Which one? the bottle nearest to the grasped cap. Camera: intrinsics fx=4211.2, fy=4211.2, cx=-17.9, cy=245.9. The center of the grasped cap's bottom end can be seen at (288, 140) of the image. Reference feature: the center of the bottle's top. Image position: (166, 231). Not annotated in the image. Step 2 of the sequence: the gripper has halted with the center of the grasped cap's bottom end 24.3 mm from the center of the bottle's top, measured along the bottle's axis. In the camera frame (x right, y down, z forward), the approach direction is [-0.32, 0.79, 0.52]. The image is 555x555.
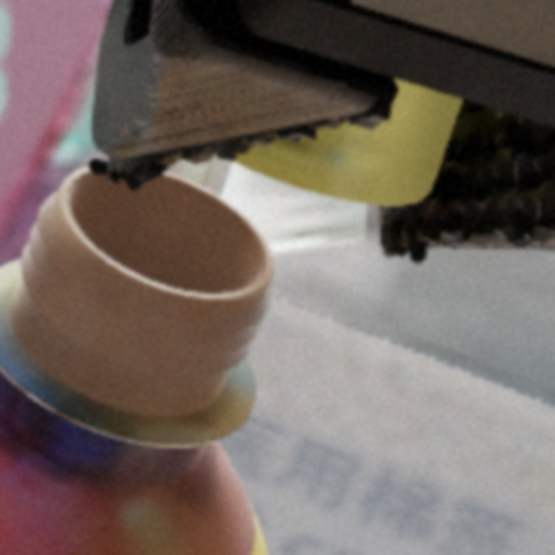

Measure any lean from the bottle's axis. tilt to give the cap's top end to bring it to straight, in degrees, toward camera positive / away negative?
+12.2°
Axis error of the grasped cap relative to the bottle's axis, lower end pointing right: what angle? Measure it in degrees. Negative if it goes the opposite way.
2.9
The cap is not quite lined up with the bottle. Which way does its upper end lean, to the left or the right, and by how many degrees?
To the left, 2.9°
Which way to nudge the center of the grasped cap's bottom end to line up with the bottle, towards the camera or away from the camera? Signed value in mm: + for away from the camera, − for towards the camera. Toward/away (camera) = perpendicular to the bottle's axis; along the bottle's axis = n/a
15.3
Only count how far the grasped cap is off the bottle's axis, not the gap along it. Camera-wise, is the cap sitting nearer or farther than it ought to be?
nearer
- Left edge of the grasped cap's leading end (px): (148, 87)
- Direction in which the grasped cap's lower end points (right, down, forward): [-0.32, 0.89, 0.32]
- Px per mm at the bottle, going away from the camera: 4.6
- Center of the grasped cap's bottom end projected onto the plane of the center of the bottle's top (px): (205, 327)
